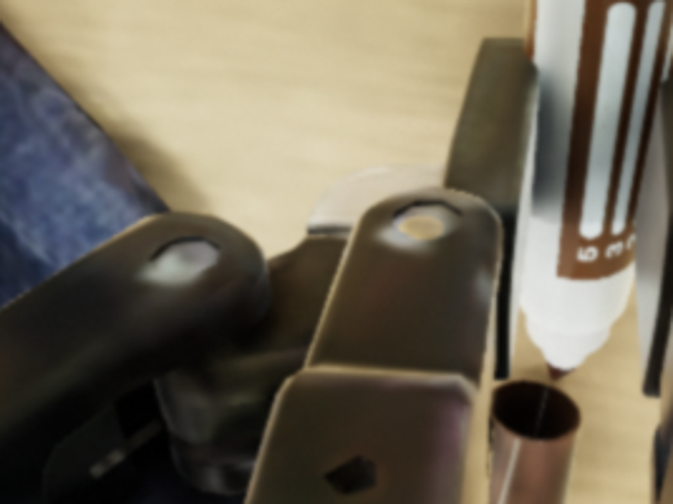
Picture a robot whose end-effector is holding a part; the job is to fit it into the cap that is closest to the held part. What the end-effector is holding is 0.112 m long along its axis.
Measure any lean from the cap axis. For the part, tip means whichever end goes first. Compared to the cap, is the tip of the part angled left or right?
Right.
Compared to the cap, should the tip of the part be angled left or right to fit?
Left.
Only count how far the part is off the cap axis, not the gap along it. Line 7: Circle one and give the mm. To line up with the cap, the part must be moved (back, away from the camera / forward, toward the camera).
Forward, toward the camera, 4.5 mm
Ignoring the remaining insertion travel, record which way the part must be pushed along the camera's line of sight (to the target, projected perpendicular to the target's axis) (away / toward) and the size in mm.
Toward, 4.5 mm
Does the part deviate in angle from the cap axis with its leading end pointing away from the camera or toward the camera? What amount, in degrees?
18.4 degrees away
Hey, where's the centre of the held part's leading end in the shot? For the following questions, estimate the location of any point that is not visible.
[564, 375]
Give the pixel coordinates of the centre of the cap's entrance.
[533, 409]
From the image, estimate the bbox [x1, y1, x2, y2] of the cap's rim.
[490, 381, 576, 439]
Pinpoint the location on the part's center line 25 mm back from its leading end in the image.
[576, 270]
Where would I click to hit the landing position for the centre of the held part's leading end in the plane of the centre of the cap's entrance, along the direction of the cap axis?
[558, 397]
